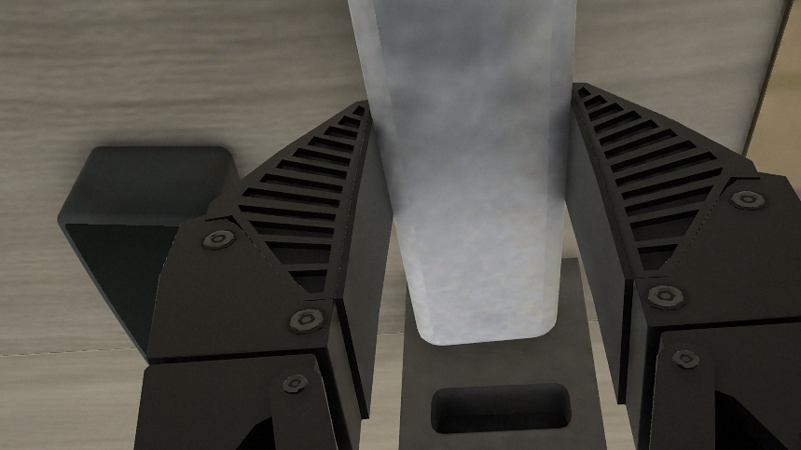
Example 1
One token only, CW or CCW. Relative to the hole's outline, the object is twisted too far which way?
CCW
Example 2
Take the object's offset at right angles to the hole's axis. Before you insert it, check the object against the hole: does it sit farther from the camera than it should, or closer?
Farther
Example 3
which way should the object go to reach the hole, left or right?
right
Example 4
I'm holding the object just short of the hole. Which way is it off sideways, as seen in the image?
Left.
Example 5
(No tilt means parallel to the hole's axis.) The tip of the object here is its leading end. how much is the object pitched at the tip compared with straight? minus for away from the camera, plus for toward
-4.6°
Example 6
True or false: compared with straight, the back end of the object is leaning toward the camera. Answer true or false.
true
